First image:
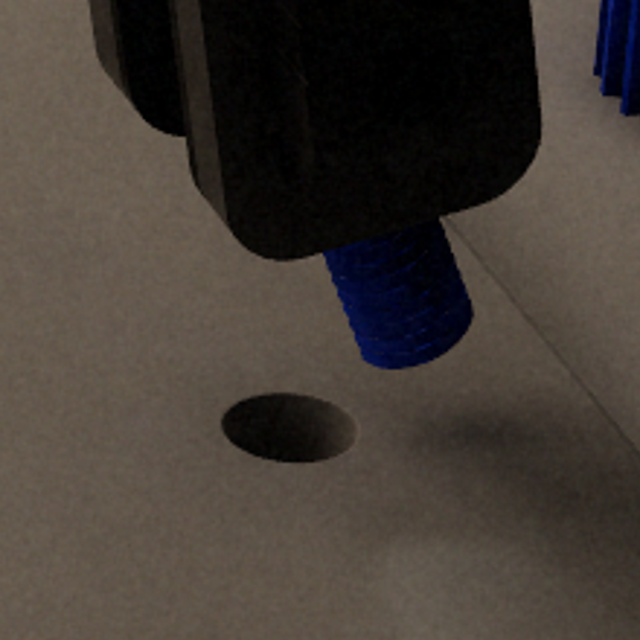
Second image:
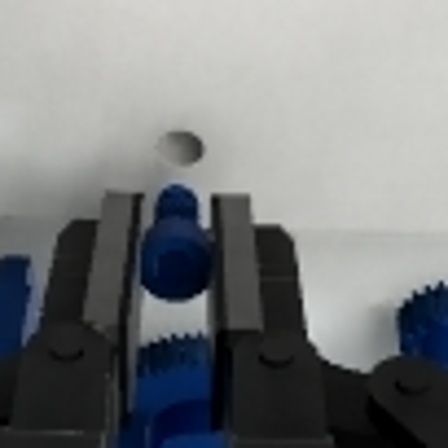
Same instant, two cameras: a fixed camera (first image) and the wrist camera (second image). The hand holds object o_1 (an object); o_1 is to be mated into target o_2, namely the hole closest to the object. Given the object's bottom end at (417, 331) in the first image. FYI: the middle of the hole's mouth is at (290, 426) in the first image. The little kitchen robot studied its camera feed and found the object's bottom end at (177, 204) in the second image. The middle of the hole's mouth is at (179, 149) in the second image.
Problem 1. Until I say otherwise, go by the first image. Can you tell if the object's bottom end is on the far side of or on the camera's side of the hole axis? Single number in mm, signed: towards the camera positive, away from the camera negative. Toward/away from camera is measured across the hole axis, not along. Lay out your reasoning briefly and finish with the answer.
The first image: leading end at (417, 331), hole at (290, 426)
The second image: leading end at (177, 204), hole at (179, 149)
Let g be the gap along the axis, d the offset away from the first image's camera, and s the offset to the right in the first image
s ≈ 8.0 mm
In the first image it looks 7.1 mm out along the axis: 0.86 g + 0.5 d - 0.01 s = 7.1
In the second image it looks 0.3 mm across the axis (right is positive): 0.93 d - 0.37 s = 0.3
Solving: g = 6.3 mm, d = 3.5 mm
=> -3.5

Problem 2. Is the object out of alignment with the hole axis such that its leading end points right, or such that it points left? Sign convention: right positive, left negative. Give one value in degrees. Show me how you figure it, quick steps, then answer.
Leading end at (417, 331)
10 mm back along its center line: (373, 215)
If it were straight, that would be at (428, 201)
The difference has a component of 53.9 px left
At about 14.99 px/mm, that's 53.9 / 14.99 = 3.6 mm
Its back end leans asin(3.6 / 10) = 21° that way, so its leading end points right
=> 21

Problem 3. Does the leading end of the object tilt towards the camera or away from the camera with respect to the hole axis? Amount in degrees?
Away, 8°

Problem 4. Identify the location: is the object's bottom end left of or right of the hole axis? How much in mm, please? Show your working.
Leading end at (417, 331), hole at (290, 426)
Gap along the axis ≈ 6.1 mm
Pushed straight in, it lands at (410, 409)
Its miss has a component of 117.9 px right
Scale that way ≈ 14.77 px/mm
Offset = 117.9 / 14.77 = 8.0 mm
=> Right, 8.0 mm
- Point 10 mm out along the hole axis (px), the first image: (300, 297)
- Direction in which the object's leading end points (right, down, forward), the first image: [0.28, 0.78, 0.56]
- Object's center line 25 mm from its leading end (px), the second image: (175, 261)
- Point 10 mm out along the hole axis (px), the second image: (177, 186)
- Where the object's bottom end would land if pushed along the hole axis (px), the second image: (179, 182)

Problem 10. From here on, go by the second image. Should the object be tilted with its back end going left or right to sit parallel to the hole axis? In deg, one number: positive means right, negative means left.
-1
